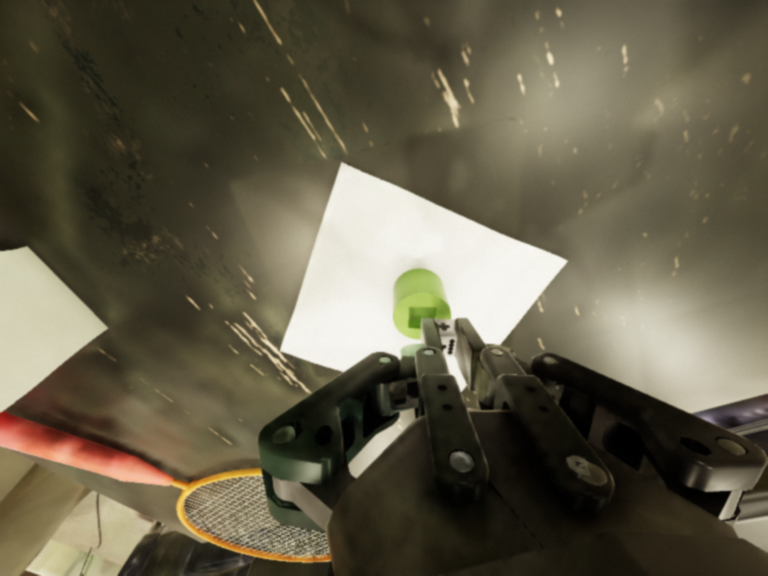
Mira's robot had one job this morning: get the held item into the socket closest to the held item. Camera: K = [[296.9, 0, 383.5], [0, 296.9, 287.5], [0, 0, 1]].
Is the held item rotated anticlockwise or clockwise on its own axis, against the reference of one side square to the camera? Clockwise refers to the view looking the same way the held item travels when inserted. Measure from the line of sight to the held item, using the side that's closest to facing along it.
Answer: Clockwise
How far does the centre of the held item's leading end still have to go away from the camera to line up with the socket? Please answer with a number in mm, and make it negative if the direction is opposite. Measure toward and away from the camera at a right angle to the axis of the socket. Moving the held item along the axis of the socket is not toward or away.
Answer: 0.7
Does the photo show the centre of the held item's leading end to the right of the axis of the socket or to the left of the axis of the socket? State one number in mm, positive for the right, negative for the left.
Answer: 9.8
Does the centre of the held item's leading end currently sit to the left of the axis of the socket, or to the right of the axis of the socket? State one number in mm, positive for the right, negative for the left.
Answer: 9.8
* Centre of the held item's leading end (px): (440, 328)
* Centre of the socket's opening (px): (421, 318)
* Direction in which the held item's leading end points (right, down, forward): [0.02, -0.51, 0.86]
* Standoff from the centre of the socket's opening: 14.2 mm
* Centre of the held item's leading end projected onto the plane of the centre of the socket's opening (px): (437, 314)
